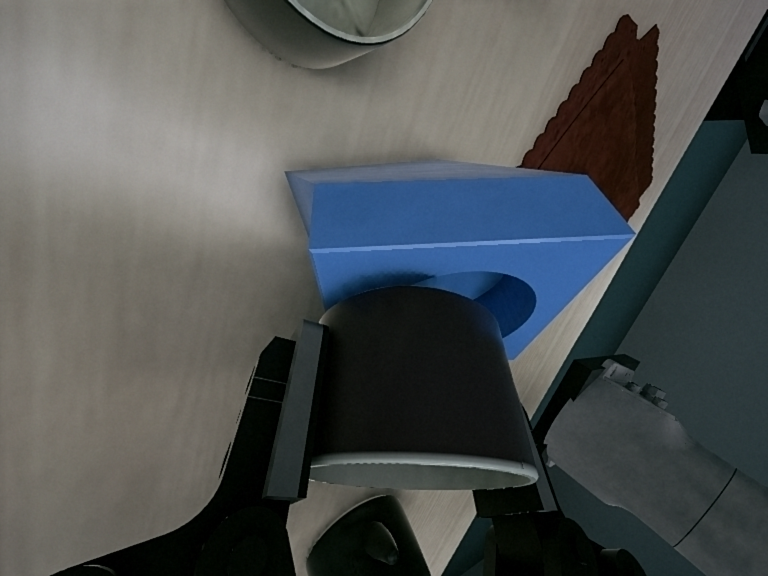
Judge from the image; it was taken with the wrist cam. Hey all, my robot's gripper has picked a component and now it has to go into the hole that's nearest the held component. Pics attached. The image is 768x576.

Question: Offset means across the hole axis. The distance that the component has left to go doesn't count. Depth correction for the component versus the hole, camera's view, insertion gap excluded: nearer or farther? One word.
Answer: farther

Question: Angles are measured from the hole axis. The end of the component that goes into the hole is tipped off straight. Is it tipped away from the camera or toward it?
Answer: away

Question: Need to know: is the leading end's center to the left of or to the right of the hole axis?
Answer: Left

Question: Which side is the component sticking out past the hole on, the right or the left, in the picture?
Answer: left

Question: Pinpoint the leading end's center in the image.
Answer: [406, 334]

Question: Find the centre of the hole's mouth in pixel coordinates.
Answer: [449, 324]

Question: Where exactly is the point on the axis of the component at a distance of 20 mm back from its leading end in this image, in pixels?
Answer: [407, 396]

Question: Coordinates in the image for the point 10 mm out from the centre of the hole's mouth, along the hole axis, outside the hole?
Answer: [455, 349]

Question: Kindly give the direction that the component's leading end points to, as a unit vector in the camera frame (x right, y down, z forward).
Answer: [0.03, -0.79, 0.61]

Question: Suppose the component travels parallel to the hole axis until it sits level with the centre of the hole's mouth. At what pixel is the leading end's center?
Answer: [403, 315]
